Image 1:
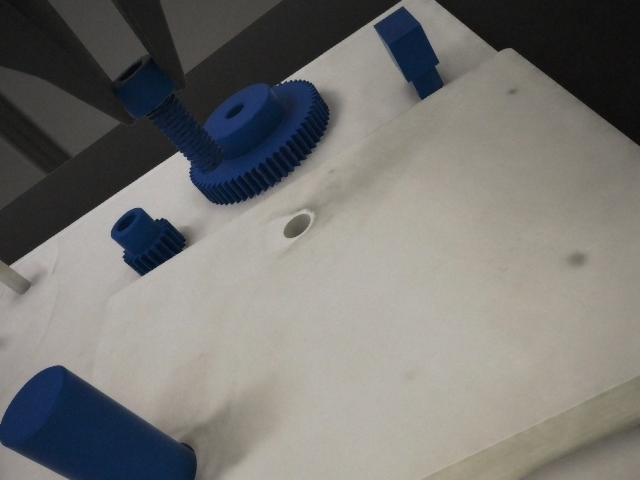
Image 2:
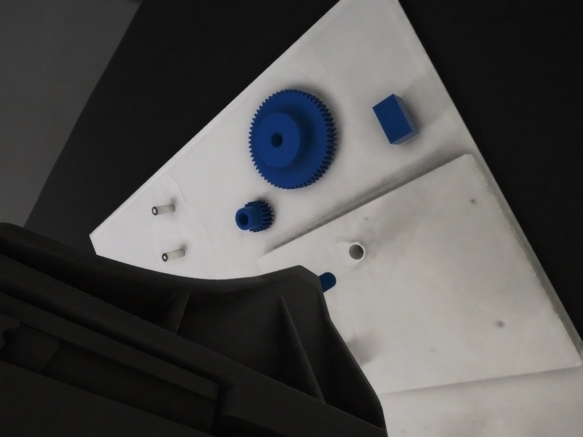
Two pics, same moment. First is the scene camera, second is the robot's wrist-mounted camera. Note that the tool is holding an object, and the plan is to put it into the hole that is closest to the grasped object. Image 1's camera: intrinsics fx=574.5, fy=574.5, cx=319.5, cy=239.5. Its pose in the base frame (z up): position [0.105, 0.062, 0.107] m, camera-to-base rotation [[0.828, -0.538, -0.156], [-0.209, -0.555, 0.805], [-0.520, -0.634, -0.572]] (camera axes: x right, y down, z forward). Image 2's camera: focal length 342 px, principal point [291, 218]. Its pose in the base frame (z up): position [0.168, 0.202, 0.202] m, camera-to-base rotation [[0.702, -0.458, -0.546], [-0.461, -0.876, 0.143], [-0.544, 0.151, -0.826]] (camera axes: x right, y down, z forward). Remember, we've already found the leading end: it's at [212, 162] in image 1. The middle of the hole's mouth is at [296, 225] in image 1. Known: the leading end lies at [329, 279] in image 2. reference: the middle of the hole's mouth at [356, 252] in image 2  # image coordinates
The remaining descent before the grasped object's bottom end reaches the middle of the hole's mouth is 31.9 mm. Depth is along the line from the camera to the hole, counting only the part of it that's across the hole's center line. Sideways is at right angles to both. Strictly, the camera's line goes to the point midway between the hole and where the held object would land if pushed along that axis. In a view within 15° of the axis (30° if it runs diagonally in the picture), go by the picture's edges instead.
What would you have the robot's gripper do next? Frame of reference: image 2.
Shift the object 1.2 mm to the right and 7.1 mm toward the top of the picture. Then guide it straight in.

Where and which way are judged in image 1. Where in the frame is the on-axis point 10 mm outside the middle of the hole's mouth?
[276, 201]

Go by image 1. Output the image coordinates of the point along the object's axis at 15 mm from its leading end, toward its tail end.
[170, 116]

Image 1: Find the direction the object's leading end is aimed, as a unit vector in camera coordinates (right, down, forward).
[0.54, 0.63, 0.55]

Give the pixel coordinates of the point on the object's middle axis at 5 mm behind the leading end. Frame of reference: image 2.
[324, 282]

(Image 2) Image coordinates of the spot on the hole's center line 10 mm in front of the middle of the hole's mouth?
[349, 256]

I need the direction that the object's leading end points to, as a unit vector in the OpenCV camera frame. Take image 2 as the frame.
[0.57, -0.14, 0.81]

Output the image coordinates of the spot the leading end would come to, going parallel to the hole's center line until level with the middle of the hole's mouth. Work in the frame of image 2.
[353, 263]

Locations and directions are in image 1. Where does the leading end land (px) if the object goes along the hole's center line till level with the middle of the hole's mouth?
[285, 245]
